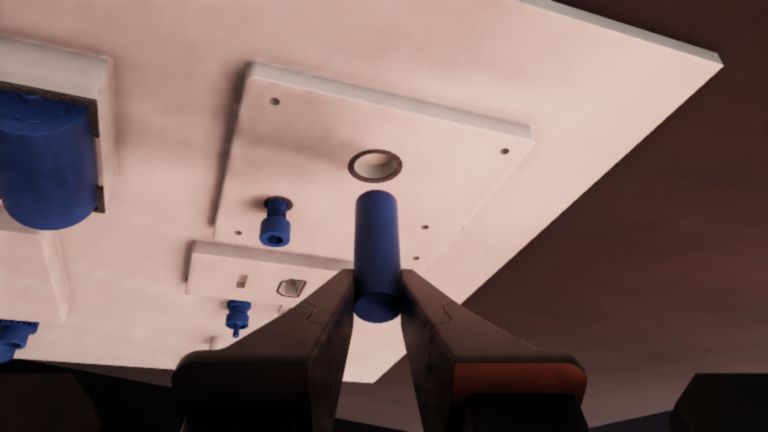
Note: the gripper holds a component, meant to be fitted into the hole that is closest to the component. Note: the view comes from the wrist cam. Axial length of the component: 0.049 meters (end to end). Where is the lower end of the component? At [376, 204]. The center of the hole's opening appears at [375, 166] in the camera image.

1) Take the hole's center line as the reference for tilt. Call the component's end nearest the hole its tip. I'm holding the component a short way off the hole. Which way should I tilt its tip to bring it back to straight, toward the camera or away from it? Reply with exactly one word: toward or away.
toward
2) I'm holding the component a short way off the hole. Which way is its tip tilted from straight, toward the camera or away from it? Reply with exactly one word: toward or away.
away
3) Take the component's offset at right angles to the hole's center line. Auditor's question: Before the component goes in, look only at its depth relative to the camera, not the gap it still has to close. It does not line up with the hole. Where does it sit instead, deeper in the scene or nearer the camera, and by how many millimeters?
Nearer the camera, 2.3 mm
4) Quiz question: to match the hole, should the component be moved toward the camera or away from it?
Away from it
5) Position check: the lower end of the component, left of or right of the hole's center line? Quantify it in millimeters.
0.1 mm left
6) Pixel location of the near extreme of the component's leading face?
[375, 188]
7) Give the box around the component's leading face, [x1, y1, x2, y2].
[355, 188, 397, 219]
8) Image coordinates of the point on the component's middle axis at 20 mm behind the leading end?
[376, 242]
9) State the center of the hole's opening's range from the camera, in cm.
23.1 cm
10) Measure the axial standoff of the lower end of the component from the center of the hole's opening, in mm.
19.9
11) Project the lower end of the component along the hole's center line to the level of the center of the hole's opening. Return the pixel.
[374, 163]
